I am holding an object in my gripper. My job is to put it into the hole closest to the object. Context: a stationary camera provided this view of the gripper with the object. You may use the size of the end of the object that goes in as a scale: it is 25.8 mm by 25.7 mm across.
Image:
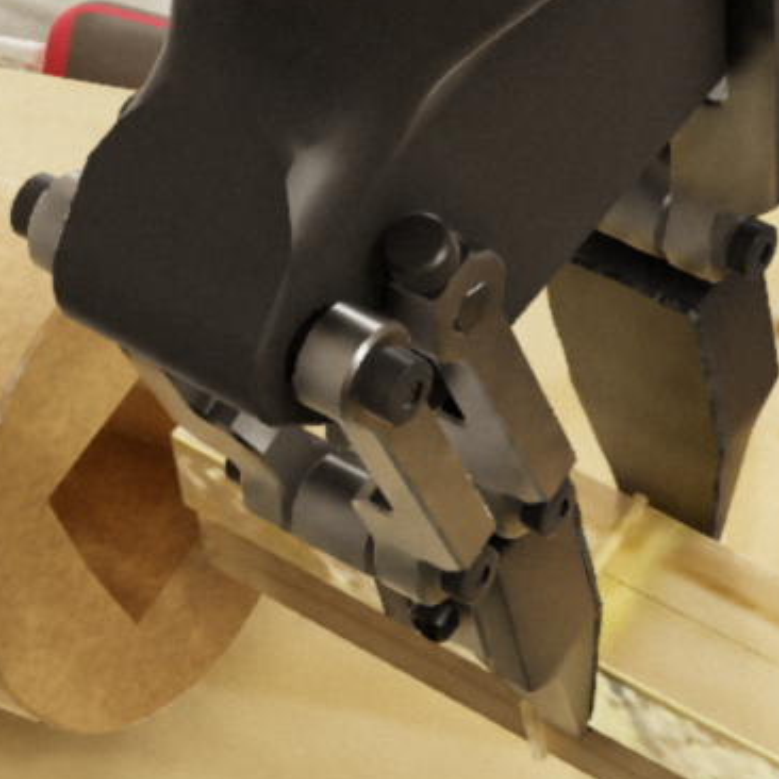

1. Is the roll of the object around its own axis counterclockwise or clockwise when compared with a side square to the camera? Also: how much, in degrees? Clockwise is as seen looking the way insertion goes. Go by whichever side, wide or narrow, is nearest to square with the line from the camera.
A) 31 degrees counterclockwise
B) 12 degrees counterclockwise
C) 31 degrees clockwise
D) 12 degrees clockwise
C
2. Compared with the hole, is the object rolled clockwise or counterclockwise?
clockwise
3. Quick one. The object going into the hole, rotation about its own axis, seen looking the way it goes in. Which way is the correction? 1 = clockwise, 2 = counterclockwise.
2
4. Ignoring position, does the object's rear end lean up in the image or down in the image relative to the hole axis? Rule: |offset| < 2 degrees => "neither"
down
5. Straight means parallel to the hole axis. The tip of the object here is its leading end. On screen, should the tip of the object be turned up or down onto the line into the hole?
down
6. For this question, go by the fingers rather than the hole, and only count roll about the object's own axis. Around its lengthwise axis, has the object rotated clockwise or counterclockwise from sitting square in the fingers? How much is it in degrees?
8 degrees clockwise
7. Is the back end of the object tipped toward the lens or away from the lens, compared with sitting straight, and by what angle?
Away from the lens, 7°
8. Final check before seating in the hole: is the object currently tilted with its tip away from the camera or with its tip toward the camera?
It is tilted with its tip 7° toward the camera.
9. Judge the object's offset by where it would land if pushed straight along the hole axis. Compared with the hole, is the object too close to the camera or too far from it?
Too far
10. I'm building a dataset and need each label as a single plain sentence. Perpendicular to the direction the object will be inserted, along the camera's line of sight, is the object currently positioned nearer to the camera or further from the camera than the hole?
It is positioned further from the camera.
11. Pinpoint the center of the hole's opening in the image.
(150, 486)
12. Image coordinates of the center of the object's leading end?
(244, 435)
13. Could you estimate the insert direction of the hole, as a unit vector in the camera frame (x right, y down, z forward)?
[-0.82, -0.25, 0.52]
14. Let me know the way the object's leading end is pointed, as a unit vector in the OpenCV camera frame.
[-0.81, -0.43, 0.40]
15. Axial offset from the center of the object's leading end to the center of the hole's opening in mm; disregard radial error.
7.6 mm
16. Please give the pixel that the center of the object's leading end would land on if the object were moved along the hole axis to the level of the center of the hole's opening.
(197, 421)
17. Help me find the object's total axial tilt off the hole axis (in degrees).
12
